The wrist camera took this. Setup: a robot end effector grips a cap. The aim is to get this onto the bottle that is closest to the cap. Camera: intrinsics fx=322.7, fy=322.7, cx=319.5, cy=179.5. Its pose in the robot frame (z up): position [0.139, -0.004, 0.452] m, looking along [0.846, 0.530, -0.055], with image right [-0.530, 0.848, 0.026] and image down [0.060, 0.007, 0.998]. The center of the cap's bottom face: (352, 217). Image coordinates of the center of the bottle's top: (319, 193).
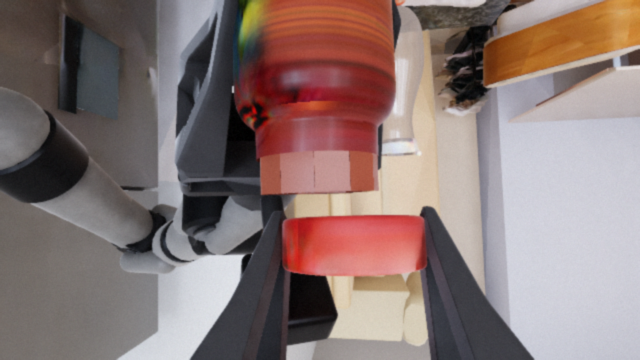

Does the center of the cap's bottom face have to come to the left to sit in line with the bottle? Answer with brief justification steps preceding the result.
Leading end at (352, 217), bottle at (319, 193)
Gap along the axis ≈ 8.6 mm
Pushed straight on, it lands at (351, 192)
Its miss has a component of 32.1 px to the right
Scale that way ≈ 2.9 px/mm
Offset = 32.1 / 2.9 = 11.1 mm
Final answer: Yes

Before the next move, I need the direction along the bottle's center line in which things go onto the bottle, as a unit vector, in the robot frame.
[0.00, 0.00, -1.00]

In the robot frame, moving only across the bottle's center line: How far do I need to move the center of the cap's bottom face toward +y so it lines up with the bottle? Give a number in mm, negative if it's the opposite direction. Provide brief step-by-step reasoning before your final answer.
Move to the right ≈ -11.1 mm, along [-0.57, 0.82, 0.00]
Move further from the camera ≈ 2.5 mm, along [0.82, 0.57, 0.00]
y: -11.1 × 0.82 + 2.5 × 0.57 = -7.7 mm
Final answer: -7.7

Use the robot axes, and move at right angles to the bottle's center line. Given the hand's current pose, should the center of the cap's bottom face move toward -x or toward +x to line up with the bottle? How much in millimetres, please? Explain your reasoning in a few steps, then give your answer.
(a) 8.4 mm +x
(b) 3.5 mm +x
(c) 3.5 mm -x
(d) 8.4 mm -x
Move to the right ≈ -11.1 mm, along [-0.57, 0.82, 0.00]
Move further from the camera ≈ 2.5 mm, along [0.82, 0.57, 0.00]
x: -11.1 × -0.57 + 2.5 × 0.82 = 8.4 mm
Final answer: a

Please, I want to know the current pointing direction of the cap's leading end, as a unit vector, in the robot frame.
[0.08, 0.06, -1.00]

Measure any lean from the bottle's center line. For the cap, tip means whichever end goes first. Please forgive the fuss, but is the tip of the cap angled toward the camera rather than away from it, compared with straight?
No

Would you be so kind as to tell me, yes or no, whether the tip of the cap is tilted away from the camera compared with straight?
Yes

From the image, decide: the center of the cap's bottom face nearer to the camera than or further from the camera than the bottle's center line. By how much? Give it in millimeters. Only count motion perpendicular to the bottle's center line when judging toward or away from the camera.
Can't tell exactly from this view: somewhere between 16.0 mm nearer and 13.0 mm further. I'd look again from closer, or from another side.

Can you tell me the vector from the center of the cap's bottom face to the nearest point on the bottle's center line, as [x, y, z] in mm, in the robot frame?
[8.3, -7.7, 0.0]
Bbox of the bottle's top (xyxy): [260, 191, 378, 194]
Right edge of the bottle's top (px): (377, 191)
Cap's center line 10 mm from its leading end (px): (352, 247)
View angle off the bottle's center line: 89 deg
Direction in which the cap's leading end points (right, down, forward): [-0.02, -0.99, 0.15]
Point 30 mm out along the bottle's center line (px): (321, 280)
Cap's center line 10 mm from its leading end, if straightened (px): (352, 247)
